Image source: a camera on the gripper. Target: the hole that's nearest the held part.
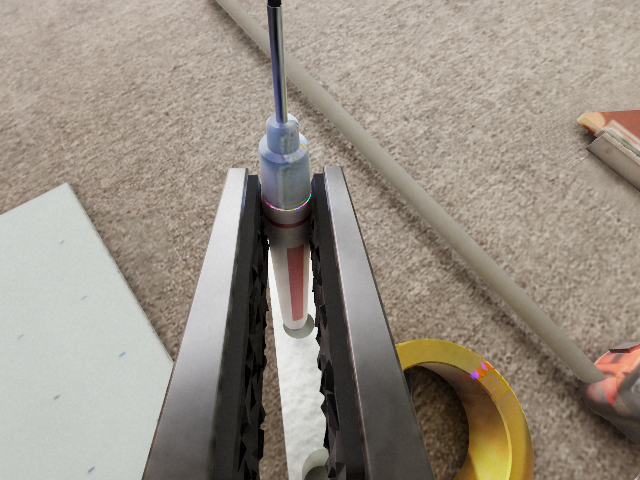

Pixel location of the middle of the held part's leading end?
(295, 323)
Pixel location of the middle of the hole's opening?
(298, 324)
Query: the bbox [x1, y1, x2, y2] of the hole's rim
[283, 310, 314, 338]
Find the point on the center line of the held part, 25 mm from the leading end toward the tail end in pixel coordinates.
(293, 304)
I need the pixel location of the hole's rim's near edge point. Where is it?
(299, 338)
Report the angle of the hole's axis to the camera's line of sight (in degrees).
31 deg
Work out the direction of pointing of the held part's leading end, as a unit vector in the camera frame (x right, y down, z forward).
[-0.05, 0.52, 0.85]
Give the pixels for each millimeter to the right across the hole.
2.2
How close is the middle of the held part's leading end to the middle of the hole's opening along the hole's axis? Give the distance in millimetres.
1.1 mm
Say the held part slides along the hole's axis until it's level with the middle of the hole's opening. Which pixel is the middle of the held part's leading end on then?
(295, 325)
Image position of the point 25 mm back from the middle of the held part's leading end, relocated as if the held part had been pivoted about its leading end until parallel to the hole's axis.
(293, 290)
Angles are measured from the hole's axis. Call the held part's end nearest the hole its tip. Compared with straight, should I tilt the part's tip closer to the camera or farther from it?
Closer to the camera.
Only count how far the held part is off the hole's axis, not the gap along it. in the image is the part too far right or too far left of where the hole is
too far left
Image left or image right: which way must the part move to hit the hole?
Image right
